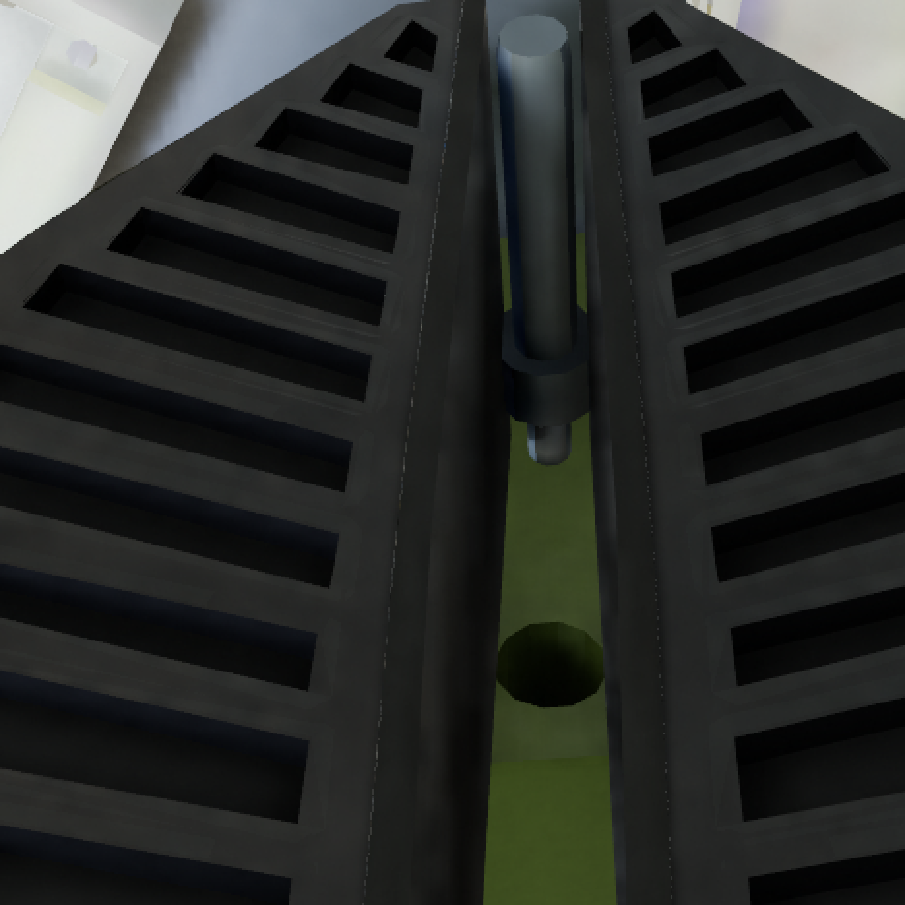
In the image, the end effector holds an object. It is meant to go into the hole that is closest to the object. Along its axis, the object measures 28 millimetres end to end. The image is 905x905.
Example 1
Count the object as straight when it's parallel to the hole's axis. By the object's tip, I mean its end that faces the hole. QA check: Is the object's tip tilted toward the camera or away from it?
The tip is tilted 9° away from the camera.

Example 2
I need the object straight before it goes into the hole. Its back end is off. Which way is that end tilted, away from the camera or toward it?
Toward the camera.

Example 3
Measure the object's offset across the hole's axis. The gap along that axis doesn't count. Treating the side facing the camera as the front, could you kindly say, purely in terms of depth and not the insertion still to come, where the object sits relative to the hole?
In front of it
